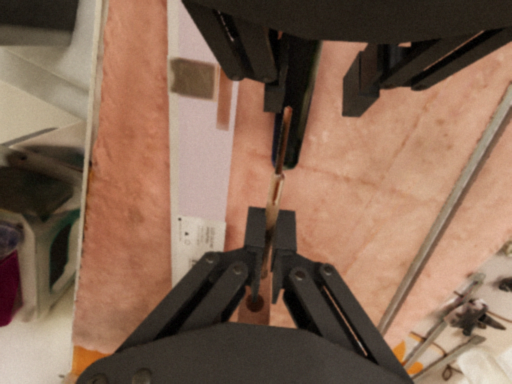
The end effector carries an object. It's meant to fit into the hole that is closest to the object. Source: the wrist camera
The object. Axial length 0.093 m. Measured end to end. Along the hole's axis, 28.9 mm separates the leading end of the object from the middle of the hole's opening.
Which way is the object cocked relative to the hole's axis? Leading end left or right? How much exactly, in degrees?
0°

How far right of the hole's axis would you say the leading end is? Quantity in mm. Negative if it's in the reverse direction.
+0.4

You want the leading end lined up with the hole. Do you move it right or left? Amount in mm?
0.4 mm left

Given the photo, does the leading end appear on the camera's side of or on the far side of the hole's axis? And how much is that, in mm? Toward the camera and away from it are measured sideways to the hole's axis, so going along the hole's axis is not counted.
3.2 mm to the far side

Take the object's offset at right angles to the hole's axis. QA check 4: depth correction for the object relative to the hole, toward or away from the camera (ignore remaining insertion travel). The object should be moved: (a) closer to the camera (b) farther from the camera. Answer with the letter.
a

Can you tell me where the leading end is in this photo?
[261, 273]

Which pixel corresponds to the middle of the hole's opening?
[254, 302]

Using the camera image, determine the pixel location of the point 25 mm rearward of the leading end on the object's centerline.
[265, 246]

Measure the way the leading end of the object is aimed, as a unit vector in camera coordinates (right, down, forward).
[-0.08, 0.72, 0.69]

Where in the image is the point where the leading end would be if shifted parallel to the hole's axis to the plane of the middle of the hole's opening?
[256, 297]

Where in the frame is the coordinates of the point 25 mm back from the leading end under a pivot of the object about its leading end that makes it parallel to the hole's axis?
[266, 246]
